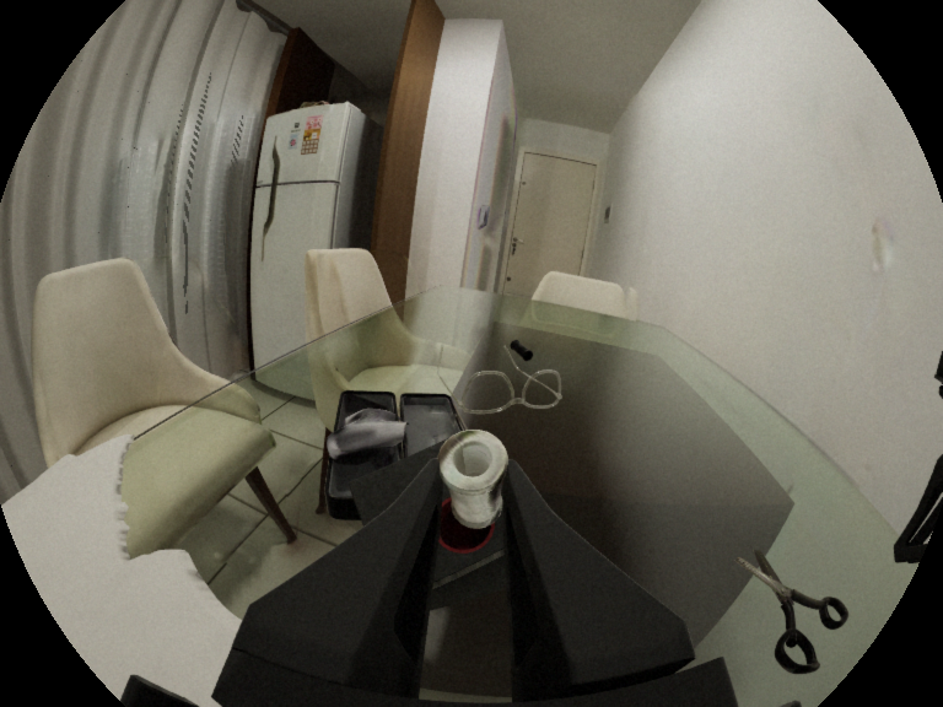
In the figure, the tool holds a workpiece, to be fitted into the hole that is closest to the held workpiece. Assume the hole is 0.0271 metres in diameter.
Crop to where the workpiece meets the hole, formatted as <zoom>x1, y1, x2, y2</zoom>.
<zoom>420, 430, 570, 580</zoom>
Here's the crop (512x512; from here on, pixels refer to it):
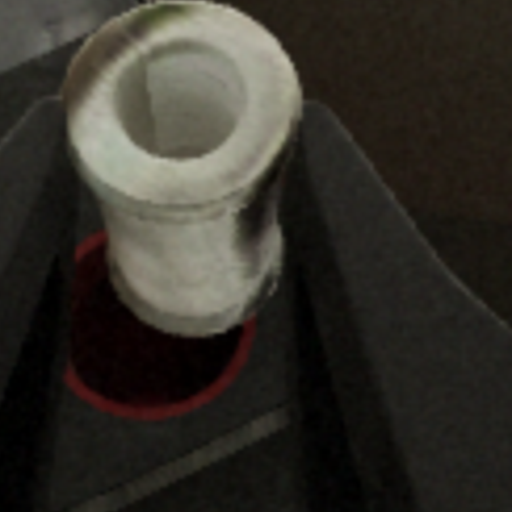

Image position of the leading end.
(195,256)

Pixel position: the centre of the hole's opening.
(148,317)

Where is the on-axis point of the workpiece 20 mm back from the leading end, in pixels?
(188,207)

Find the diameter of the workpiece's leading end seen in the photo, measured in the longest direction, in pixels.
173 px

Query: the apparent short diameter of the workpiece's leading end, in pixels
158 px

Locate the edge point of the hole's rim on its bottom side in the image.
(147,407)

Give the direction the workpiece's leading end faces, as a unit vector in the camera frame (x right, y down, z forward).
[0.05, 0.66, 0.75]

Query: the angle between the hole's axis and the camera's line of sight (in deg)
13.0°

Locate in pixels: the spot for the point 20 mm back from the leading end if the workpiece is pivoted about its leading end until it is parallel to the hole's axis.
(188,210)

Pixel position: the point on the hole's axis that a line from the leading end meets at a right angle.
(133,278)

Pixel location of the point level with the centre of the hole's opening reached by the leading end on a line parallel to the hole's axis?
(201,298)

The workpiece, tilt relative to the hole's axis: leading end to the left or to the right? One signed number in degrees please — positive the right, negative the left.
0.1

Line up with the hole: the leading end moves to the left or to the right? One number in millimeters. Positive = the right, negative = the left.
-7.7

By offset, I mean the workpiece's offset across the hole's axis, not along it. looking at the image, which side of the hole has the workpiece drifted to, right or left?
right

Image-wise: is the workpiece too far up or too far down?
Too far up

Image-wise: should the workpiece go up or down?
Down

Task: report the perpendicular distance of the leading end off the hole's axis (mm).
8.2 mm
